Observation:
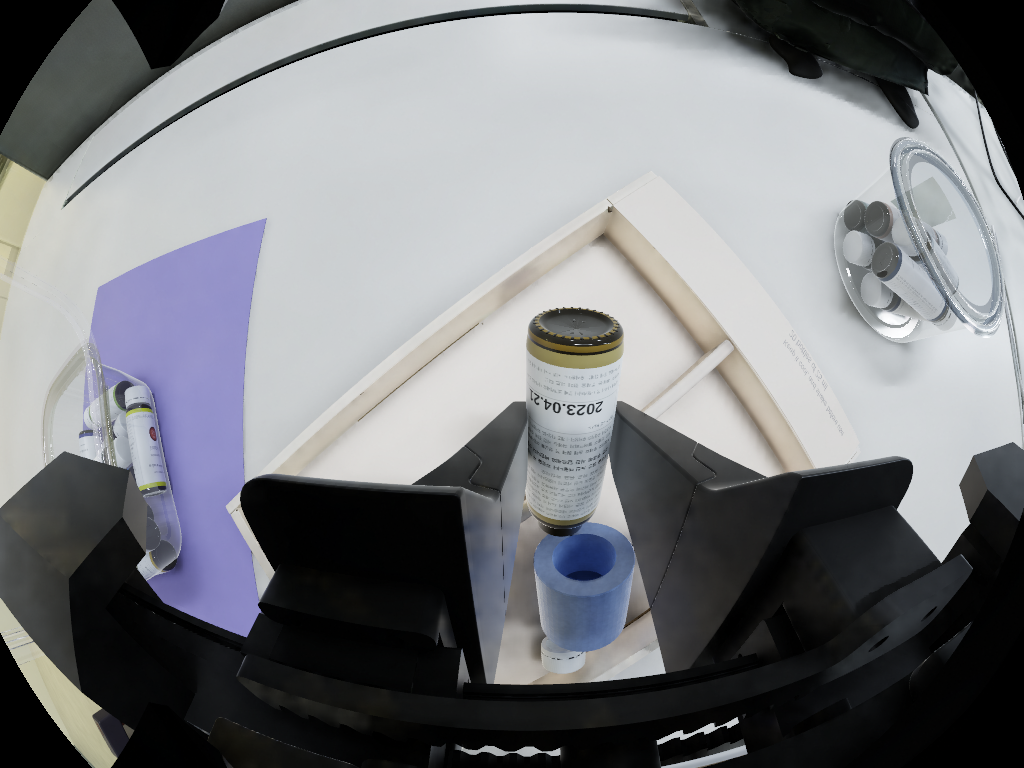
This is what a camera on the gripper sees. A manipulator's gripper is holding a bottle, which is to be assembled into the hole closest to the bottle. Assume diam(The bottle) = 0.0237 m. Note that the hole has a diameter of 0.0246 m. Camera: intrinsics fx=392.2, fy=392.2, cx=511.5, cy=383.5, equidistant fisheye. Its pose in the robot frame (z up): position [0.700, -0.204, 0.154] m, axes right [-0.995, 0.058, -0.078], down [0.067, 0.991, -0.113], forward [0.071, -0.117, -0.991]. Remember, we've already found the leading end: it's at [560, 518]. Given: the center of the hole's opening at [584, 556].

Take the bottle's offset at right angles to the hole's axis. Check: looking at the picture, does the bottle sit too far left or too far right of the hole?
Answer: Too far left

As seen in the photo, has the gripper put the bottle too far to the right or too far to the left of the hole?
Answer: It has put it too far to the left.

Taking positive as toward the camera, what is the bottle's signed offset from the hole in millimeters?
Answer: +3.6 mm

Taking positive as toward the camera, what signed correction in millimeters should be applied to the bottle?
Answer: -3.6 mm

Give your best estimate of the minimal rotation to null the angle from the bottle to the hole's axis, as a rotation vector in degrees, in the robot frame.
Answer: [8, 3, 5]

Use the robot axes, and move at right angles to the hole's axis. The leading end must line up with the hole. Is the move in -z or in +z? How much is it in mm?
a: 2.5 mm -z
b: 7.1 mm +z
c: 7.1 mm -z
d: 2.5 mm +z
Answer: a

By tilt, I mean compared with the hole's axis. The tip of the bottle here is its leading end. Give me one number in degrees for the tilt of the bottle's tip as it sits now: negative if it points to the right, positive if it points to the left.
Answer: +6°

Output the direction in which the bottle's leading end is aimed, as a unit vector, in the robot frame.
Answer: [0.07, 0.79, -0.61]

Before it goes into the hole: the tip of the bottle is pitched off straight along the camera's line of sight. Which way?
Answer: Away from the lens

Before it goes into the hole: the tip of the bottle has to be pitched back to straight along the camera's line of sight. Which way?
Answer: Toward the lens

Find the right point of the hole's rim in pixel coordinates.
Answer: [616, 554]

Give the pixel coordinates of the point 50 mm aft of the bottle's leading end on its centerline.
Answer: [571, 393]

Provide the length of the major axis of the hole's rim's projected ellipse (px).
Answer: 64 px

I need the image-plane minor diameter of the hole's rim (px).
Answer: 47 px

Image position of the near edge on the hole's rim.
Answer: [585, 580]

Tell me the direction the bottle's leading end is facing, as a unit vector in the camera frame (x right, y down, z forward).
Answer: [0.02, 0.86, 0.52]

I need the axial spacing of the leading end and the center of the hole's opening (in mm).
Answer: 24.4 mm

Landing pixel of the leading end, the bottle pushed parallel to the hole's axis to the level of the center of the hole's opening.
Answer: [562, 563]

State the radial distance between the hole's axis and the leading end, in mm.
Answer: 9.0 mm
